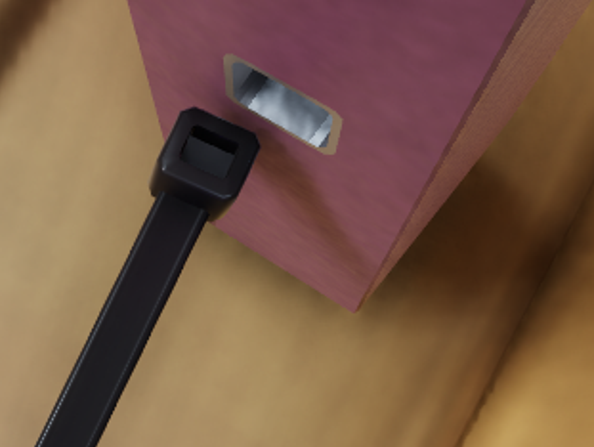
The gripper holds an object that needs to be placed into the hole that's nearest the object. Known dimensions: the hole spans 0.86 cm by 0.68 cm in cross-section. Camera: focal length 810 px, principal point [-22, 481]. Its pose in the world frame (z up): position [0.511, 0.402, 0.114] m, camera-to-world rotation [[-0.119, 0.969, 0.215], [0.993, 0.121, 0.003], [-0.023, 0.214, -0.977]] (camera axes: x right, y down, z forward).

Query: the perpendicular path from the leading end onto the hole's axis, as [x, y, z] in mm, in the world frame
[0.9, 1.7, 7.4]
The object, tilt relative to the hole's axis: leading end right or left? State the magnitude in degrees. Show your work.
Leading end at [221, 128]
20 mm back along its center line: [106, 339]
If it were straight, that would be at [79, 325]
The difference has a component of 29.8 px right
At about 11.41 px/mm, that's 29.8 / 11.41 = 2.6 mm
Its tail end leans asin(2.6 / 20) = 7° that way, so its leading end points left
Answer: Left, 7°
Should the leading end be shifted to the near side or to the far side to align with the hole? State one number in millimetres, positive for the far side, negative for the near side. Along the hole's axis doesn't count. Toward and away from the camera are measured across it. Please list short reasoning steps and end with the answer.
Leading end at [221, 128], hole at [280, 106]
Gap along the axis ≈ 1.5 mm
Pushed straight in, it lands at [232, 113]
Its miss has a component of 33.5 px to the far side
Scale that way ≈ 4.68 px/mm
Offset = 33.5 / 4.68 = 7.2 mm
Answer: -7.2
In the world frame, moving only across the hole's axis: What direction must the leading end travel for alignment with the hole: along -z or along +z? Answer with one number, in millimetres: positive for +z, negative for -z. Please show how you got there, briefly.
Move right ≈ 2.8 mm, along [0.47, 0.88, 0.11]
Move to the far side ≈ -7.2 mm, along [0.05, 0.10, -0.99]
z: 2.8 × 0.11 + -7.2 × -0.99 = 7.4 mm
Answer: 7.4
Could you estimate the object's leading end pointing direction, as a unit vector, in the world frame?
[-0.92, 0.36, -0.13]
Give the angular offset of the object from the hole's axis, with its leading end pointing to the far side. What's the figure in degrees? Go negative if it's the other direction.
7
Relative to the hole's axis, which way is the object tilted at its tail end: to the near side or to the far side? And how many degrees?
Near side, 7°
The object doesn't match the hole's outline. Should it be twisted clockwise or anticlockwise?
anticlockwise
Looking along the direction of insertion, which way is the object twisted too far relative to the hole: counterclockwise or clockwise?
clockwise
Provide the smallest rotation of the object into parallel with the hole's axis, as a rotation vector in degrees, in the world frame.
[3, 6, -7]
